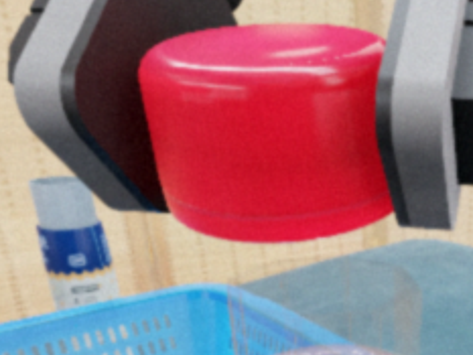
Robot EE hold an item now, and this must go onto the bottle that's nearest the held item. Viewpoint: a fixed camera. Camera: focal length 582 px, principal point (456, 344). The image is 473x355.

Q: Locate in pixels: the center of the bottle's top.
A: (324, 283)
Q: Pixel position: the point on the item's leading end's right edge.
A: (413, 179)
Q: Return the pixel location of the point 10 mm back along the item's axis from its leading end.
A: (282, 111)
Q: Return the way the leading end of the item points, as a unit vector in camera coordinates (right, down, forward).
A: [-0.01, 0.79, 0.62]
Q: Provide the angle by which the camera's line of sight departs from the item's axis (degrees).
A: 68 degrees
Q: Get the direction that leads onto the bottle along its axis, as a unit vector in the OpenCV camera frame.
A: [-0.04, 0.90, 0.42]
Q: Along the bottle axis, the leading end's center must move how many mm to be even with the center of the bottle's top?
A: 11.6 mm
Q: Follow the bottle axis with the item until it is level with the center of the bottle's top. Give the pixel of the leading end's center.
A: (302, 271)
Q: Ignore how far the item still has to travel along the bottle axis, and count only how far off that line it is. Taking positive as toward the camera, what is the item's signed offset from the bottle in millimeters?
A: -5.5 mm
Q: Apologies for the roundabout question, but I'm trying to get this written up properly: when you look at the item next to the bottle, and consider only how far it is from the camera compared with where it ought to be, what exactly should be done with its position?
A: Move it closer to the camera
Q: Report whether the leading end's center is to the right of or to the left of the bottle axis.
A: left
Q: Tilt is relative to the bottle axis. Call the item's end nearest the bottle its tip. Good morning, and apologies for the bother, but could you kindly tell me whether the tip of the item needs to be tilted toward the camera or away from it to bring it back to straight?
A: Toward
